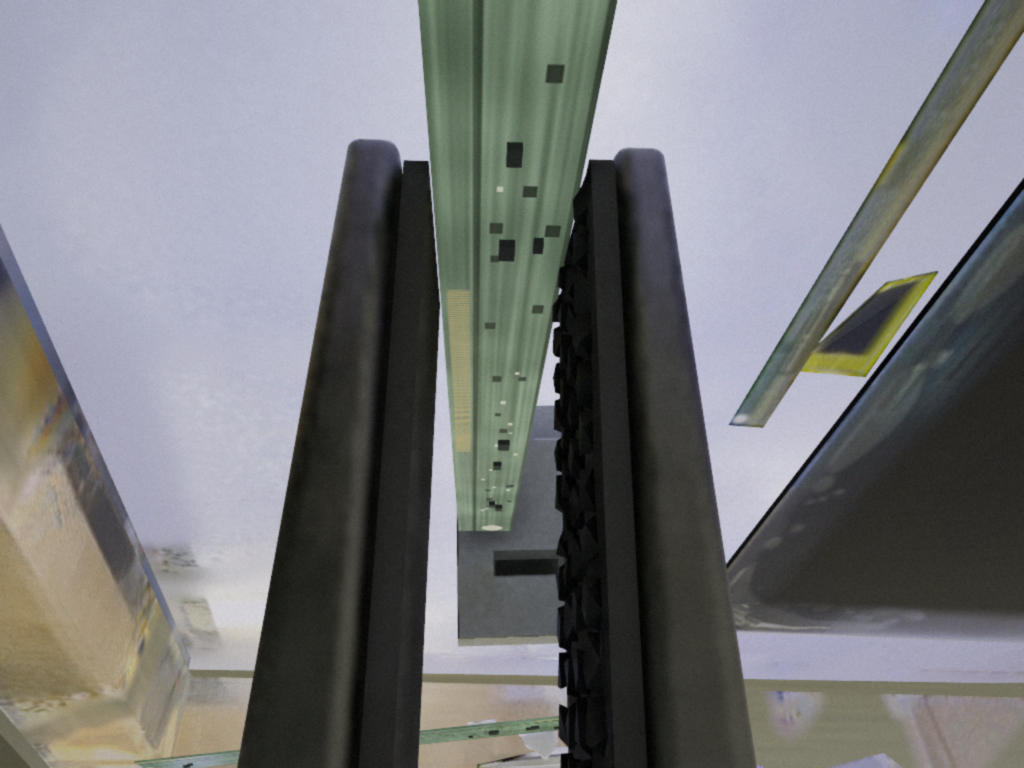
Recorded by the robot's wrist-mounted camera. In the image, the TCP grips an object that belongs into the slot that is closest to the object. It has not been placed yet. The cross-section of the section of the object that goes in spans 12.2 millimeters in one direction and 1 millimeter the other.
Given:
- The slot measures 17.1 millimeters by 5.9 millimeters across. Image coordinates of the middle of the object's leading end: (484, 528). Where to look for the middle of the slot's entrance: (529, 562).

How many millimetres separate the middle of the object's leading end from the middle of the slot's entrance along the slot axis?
Hard to tell when looking along the axis: probably 1 to 22 mm. A side view would help.
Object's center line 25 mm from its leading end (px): (486, 501)
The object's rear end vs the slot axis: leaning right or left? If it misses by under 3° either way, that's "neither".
neither
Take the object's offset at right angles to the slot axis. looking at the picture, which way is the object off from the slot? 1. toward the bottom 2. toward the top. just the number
2
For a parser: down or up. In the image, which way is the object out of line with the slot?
up
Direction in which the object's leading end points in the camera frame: [-0.05, 0.39, 0.92]
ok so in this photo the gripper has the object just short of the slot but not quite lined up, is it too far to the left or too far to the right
too far to the left
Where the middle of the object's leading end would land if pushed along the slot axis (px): (484, 535)
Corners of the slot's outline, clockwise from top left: (493, 550), (564, 549), (566, 574), (494, 576)
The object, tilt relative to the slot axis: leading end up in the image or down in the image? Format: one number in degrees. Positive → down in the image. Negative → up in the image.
1
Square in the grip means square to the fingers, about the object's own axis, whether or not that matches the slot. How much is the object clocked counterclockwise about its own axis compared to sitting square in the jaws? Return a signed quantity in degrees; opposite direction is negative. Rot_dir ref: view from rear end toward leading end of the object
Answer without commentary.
1
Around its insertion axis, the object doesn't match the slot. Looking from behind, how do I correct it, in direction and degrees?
Counter-clockwise by 2°
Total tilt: 1°
